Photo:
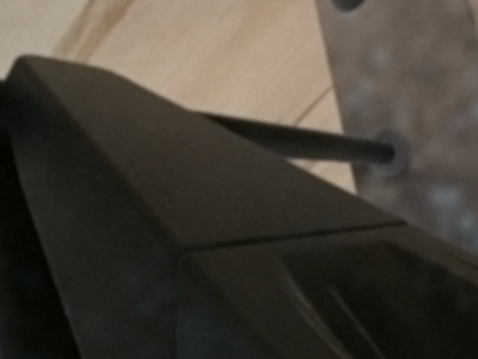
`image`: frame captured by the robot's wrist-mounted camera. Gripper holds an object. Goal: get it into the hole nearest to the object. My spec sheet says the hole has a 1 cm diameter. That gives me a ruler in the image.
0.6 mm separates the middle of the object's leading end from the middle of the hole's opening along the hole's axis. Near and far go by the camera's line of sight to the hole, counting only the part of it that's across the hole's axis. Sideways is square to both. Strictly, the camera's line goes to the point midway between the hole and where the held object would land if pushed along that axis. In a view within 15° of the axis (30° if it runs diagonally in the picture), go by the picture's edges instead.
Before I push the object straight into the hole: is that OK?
Not yet. Swing the object's tail end 10° toward the top of the picture, pivoting on its leading end. Then push it straight in.
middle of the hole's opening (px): (388, 152)
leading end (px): (389, 153)
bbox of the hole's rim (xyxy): [367, 128, 411, 175]
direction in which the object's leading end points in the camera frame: [0.56, 0.09, 0.82]
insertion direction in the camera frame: [0.48, 0.24, 0.84]
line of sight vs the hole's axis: 26°
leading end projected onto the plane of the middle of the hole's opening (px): (390, 154)
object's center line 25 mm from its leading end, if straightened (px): (332, 124)
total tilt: 10°
